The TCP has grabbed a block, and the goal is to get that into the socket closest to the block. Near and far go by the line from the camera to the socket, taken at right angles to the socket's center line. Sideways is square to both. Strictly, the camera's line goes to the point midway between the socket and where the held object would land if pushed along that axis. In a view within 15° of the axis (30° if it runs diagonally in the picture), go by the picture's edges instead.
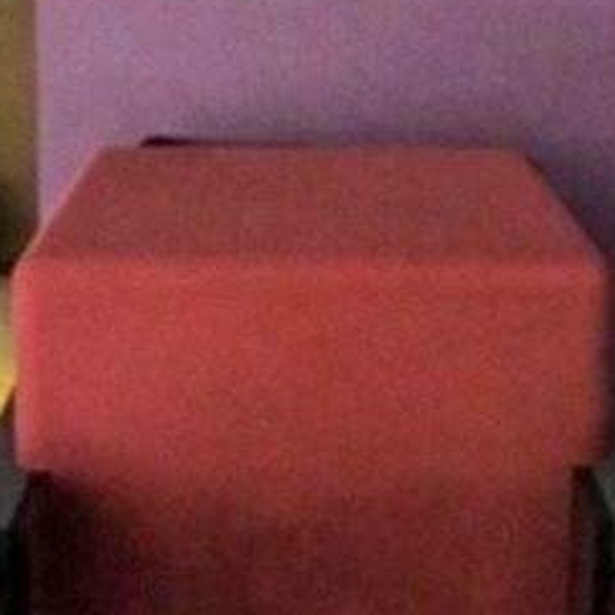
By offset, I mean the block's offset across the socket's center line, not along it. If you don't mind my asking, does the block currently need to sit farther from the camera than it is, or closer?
farther
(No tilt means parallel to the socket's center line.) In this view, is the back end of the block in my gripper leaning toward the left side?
No
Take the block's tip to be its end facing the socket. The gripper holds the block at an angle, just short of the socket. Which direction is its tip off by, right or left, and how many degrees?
Left, 10 degrees
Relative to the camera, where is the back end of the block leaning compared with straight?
Toward the camera
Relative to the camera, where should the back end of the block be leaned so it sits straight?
Away from the camera
